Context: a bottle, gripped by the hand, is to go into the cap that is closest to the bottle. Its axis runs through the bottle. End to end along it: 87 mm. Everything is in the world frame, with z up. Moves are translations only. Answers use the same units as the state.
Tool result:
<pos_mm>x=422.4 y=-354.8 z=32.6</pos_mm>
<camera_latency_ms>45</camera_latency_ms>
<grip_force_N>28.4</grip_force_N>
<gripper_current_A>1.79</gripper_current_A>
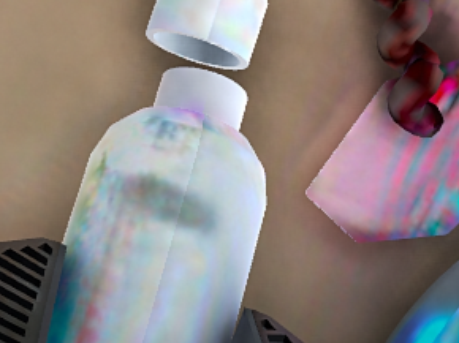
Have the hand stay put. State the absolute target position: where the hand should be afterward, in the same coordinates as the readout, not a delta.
x=422.4 y=-354.8 z=32.6
